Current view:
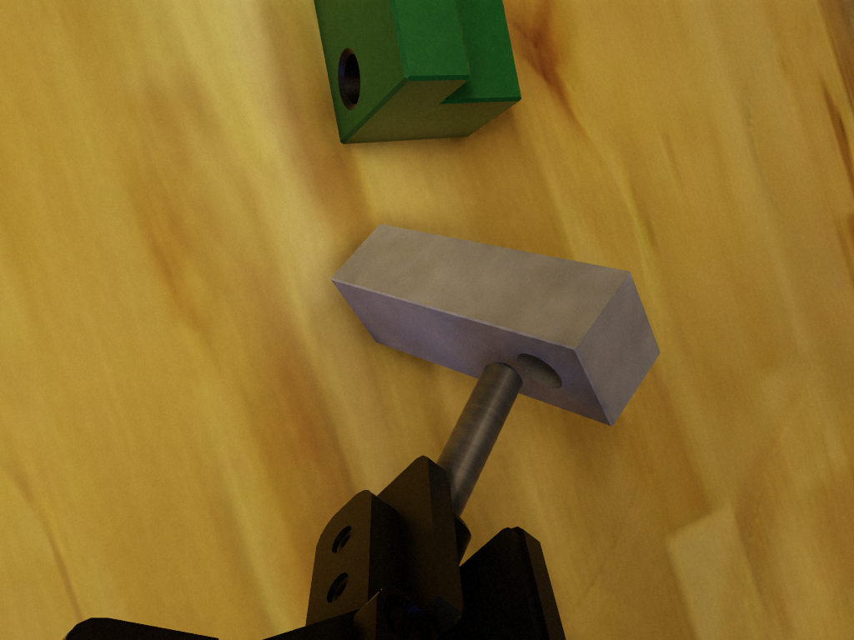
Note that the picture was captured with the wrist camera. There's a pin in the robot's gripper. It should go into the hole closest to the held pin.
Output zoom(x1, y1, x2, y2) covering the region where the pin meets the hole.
zoom(400, 300, 640, 540)
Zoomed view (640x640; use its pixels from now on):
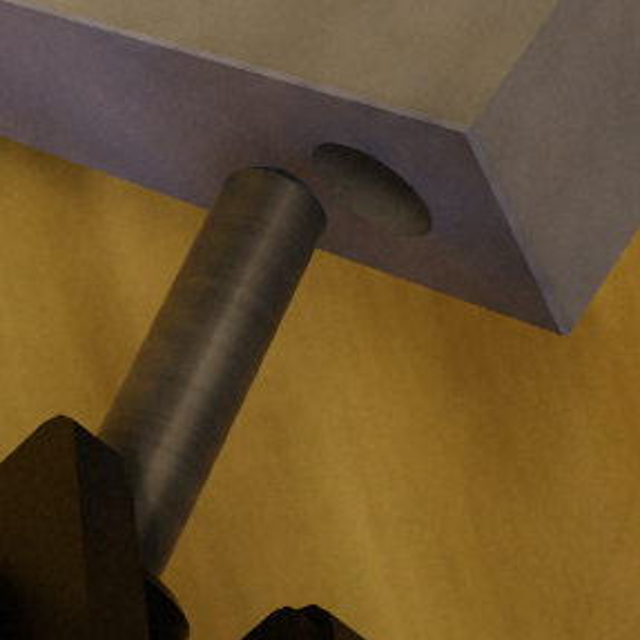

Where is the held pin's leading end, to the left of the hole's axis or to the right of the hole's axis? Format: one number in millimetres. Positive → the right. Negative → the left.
-6

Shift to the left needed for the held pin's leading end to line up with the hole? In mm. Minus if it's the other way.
-6

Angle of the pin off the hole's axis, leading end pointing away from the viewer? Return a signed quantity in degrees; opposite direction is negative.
8.2

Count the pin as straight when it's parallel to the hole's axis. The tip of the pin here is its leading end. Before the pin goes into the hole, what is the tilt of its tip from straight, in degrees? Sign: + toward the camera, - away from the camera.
-8.2°

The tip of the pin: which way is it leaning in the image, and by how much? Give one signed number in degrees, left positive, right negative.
9.2°

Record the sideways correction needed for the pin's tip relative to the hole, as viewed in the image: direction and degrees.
Right, 9.2°
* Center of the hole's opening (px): (371, 190)
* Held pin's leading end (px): (281, 190)
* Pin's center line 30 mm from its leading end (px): (144, 470)
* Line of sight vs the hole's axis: 66.5°
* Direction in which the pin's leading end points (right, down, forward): [0.43, -0.74, 0.51]
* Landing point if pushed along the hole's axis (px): (311, 150)
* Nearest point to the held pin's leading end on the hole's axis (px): (341, 231)
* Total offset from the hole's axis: 7 mm
